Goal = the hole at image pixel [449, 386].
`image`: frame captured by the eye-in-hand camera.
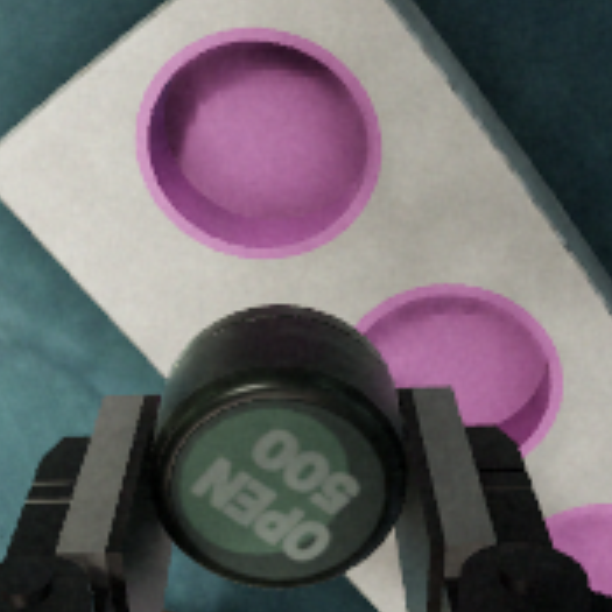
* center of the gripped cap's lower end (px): (280, 410)
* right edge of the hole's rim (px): (549, 401)
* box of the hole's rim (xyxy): [347, 295, 551, 470]
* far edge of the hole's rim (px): (434, 469)
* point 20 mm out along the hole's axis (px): (446, 456)
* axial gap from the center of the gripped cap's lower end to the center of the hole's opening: 37.7 mm
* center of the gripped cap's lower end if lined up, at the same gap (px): (443, 530)
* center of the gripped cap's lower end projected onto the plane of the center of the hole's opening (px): (314, 281)
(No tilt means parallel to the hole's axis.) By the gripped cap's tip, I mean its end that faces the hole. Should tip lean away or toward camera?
toward
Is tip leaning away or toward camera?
away
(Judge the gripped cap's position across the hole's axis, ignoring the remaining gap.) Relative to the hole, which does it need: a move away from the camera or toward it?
away
